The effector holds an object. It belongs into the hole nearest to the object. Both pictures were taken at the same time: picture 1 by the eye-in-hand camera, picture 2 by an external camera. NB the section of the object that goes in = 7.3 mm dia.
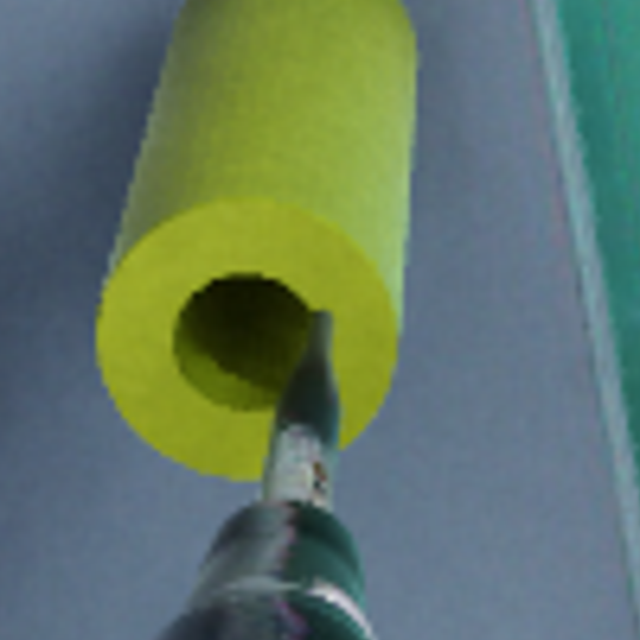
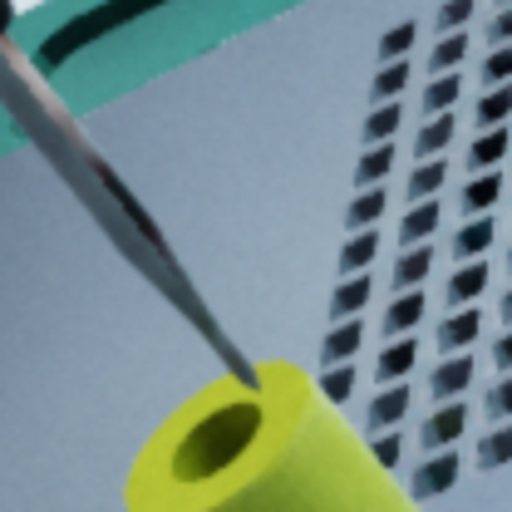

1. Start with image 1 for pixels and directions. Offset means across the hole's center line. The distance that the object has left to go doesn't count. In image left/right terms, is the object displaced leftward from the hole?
No
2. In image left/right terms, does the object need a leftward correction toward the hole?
Yes
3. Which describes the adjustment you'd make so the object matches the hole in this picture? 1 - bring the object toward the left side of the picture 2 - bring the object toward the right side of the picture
1
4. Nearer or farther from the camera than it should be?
nearer
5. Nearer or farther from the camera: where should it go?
farther
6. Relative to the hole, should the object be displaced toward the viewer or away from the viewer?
Away from the viewer
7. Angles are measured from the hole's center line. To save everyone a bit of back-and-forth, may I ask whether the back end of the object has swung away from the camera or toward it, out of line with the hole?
Toward
